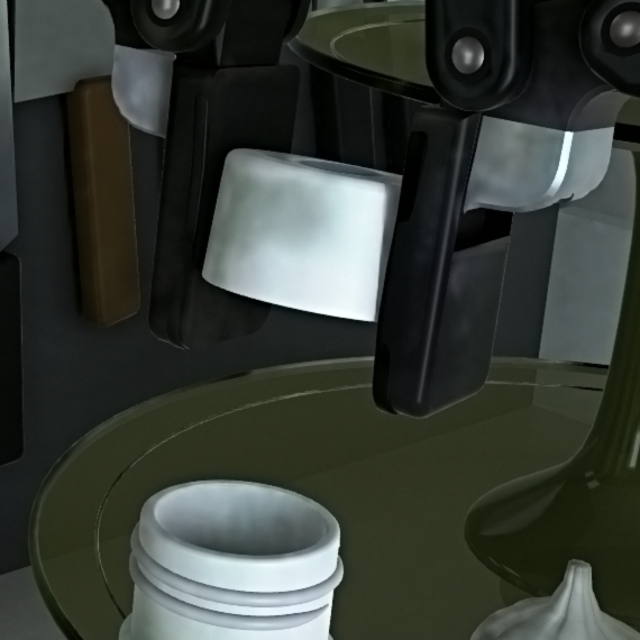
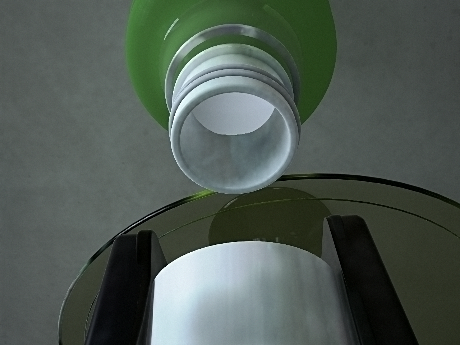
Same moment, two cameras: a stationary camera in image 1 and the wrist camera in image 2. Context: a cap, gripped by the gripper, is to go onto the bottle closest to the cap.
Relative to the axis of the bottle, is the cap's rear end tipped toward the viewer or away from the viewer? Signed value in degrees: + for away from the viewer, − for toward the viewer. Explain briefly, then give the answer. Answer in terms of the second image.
If it were straight, the cap would be seen about 51° from end-on
It's seen about 61° from end-on
Its rear end leans 61 - 51 = 10° away from the viewer, so its leading end points toward the viewer
Final answer: 10
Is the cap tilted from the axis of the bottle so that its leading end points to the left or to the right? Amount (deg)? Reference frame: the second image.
0 degrees
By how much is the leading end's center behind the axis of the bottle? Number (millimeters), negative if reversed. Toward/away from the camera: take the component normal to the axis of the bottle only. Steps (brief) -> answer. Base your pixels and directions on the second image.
The second image: leading end at [244, 295], bottle at [234, 144]
The first image: leading end at [315, 297], bottle at [240, 516]
Let g be the gap along the axis, d the offset away from the second image's camera, and s the offset to the right in the second image
s ≈ 0.1 mm
In the second image it looks 24.5 mm out along the axis: 0.51 g + 0.86 d = 24.5
In the first image it looks 29.1 mm out along the axis: 0.92 g + 0.32 d + 0.22 s = 29.1
Solving: g = 27.3 mm, d = 12.3 mm
Final answer: 12.3
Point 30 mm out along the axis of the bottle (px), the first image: [261, 293]
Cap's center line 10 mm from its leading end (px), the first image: [329, 221]
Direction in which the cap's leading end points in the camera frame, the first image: [-0.18, 0.97, 0.13]
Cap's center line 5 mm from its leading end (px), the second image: [246, 325]
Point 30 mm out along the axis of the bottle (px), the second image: [241, 253]
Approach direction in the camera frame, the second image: [-0.02, -0.56, 0.83]
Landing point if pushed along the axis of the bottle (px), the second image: [238, 193]
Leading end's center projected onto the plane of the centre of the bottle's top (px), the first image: [295, 491]
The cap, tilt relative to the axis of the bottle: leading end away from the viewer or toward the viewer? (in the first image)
Toward
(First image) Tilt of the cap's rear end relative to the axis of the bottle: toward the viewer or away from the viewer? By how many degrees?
9 degrees away
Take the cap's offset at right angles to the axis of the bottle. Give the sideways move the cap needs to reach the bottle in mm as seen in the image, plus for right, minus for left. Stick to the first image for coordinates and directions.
-6.8 mm
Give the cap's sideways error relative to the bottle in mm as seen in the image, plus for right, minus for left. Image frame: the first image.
+6.8 mm
